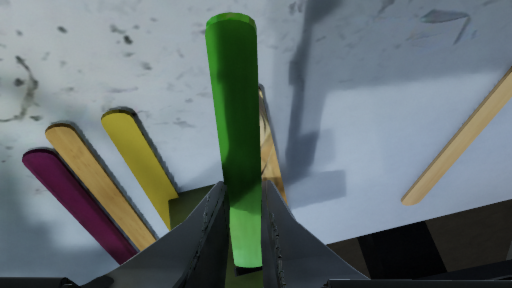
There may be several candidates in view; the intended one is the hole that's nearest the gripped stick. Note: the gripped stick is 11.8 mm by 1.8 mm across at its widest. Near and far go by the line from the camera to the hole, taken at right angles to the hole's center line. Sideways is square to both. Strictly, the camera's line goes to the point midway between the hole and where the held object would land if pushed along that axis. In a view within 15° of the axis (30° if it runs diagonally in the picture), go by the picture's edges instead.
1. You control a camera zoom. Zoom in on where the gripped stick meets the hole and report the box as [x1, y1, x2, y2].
[200, 188, 300, 288]
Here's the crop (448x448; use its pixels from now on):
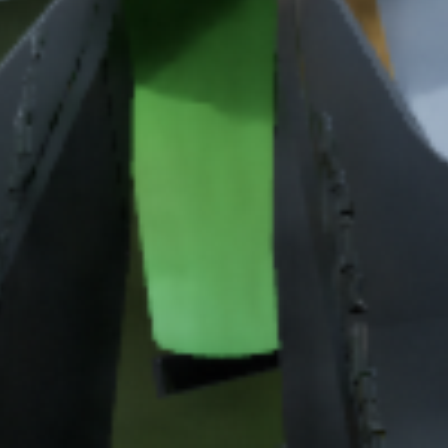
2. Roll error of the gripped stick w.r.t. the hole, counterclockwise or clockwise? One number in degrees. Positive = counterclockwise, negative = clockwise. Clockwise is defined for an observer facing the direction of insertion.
-11
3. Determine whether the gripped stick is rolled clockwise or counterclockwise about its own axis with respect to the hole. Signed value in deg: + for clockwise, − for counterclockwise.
11
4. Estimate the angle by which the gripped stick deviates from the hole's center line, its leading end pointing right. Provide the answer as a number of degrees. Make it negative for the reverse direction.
-6
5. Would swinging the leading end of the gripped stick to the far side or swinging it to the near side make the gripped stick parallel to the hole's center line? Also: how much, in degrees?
Near side, 7 degrees
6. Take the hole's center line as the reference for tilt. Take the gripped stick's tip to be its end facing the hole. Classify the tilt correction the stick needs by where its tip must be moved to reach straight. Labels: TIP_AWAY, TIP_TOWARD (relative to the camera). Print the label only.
TIP_TOWARD
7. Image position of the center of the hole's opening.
(234, 358)
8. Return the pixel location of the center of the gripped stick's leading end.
(222, 346)
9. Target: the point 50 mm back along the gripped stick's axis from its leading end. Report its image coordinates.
(205, 113)
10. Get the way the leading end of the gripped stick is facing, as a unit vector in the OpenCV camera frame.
[0.01, 0.54, 0.84]
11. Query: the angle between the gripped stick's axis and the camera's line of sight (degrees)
19 degrees
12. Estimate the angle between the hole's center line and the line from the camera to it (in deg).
25 degrees
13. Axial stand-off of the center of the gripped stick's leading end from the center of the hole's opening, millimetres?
3.8 mm
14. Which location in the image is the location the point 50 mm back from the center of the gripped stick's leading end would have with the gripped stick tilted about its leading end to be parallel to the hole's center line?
(103, 74)
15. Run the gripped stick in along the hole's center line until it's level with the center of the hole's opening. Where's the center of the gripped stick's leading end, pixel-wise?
(229, 362)
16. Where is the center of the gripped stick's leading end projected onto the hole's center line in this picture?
(227, 342)
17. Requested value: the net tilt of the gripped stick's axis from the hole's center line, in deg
9 degrees
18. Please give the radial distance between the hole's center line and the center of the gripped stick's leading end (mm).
0.6 mm
